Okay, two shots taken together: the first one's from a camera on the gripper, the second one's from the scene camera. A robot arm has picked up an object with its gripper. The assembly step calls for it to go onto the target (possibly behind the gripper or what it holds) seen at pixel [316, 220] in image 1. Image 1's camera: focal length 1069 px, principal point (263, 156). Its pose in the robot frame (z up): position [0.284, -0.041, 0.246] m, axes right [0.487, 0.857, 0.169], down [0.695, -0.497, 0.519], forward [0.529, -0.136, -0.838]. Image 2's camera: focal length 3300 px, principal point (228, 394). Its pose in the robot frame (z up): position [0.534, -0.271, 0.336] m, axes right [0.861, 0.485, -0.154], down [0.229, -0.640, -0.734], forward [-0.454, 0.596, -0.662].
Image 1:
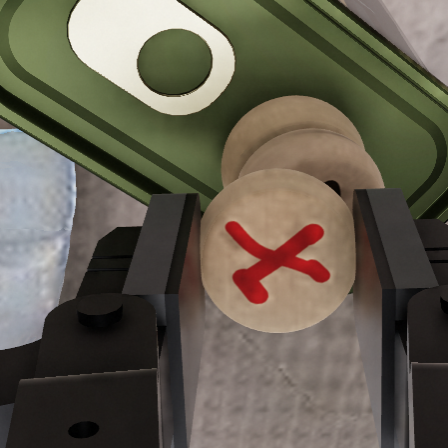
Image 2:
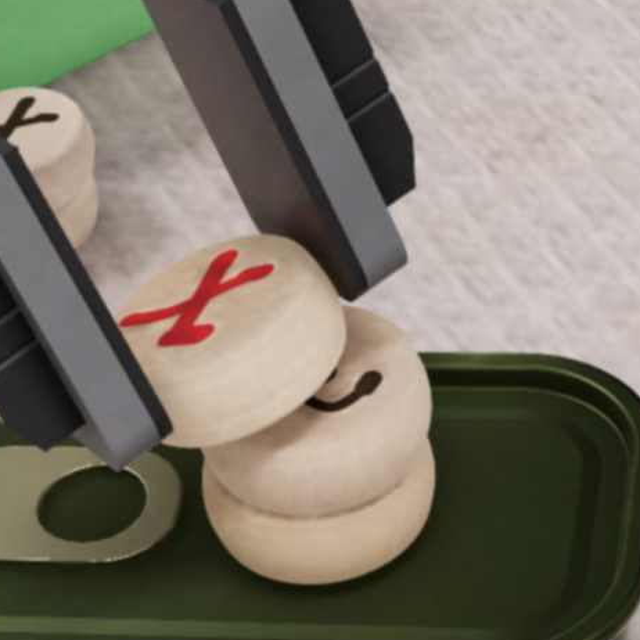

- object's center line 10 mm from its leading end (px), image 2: (204, 302)
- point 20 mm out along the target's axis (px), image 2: (277, 223)
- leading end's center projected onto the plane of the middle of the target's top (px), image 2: (250, 401)
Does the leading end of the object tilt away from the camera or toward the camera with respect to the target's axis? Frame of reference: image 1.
away
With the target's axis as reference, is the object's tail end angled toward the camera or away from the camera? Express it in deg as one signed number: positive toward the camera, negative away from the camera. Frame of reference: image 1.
17
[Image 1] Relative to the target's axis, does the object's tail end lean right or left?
left
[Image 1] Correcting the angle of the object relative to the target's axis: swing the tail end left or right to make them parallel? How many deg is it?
5 degrees right
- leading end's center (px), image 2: (245, 377)
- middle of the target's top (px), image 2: (305, 371)
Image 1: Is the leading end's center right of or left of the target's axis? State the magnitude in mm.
7 mm left
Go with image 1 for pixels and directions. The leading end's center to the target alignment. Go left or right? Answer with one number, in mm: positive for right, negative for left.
7
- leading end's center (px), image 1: (277, 238)
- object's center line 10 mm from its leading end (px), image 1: (278, 263)
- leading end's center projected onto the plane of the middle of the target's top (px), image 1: (273, 225)
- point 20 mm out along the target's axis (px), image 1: (345, 300)
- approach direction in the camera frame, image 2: [0.15, 0.73, 0.66]
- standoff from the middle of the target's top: 3 mm
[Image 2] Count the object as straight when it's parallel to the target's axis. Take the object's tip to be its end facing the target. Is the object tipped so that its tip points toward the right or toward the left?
Its tip points toward the right.
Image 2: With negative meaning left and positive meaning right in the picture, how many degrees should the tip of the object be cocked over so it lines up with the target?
-15°
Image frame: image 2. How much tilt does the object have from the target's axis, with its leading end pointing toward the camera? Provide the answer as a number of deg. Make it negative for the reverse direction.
10
